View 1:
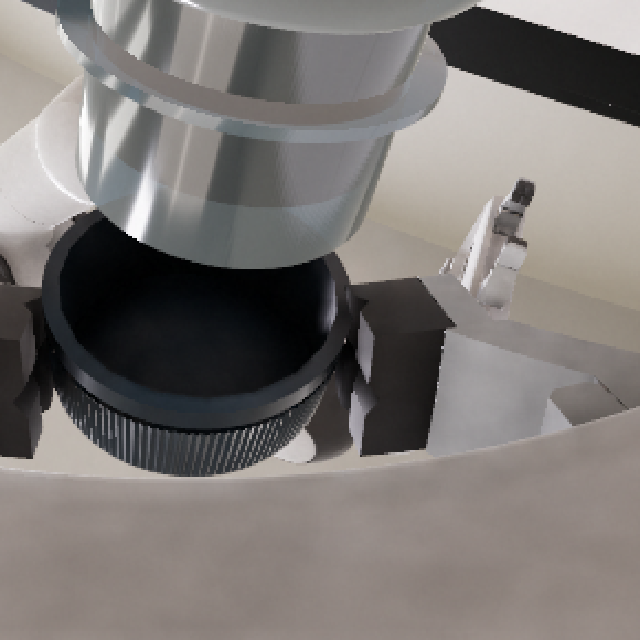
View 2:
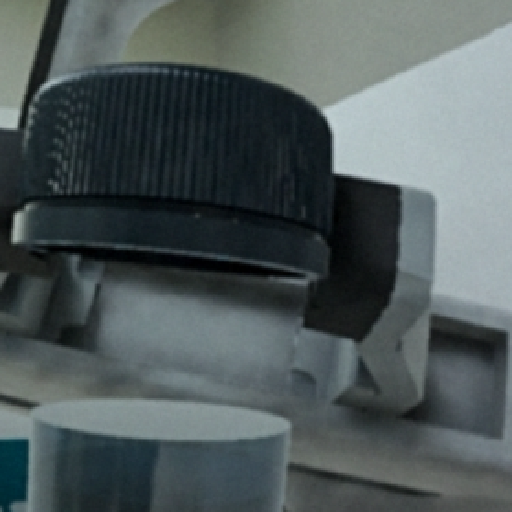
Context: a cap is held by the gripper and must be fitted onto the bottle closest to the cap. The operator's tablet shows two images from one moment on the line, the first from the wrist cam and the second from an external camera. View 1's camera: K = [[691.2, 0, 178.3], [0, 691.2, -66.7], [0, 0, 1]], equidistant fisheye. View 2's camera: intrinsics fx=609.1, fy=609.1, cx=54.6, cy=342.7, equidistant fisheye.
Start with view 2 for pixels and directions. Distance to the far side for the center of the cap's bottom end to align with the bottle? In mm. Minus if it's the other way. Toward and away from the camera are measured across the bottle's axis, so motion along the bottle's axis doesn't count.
0.6
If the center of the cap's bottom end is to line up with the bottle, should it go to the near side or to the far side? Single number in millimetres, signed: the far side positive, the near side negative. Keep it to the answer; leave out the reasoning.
0.6
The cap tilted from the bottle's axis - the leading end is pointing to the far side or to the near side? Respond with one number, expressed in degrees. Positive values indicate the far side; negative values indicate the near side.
4
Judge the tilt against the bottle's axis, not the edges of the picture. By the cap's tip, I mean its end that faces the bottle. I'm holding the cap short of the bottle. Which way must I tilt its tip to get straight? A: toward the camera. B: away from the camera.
A
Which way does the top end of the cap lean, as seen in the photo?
Right
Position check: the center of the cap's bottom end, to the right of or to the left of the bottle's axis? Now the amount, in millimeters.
Right, 0.3 mm
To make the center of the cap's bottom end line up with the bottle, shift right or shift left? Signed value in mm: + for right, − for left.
-0.3
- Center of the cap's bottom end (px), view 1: (199, 283)
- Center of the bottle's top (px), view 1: (224, 166)
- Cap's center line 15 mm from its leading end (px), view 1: (190, 351)
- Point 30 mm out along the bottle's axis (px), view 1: (183, 339)
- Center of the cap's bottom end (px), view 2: (169, 262)
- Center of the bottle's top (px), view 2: (161, 415)
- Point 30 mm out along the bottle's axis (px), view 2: (169, 178)
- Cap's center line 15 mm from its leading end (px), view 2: (180, 144)
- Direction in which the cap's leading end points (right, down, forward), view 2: [-0.10, 0.99, 0.11]
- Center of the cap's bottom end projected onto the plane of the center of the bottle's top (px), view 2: (163, 416)
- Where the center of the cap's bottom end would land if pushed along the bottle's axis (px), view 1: (227, 164)
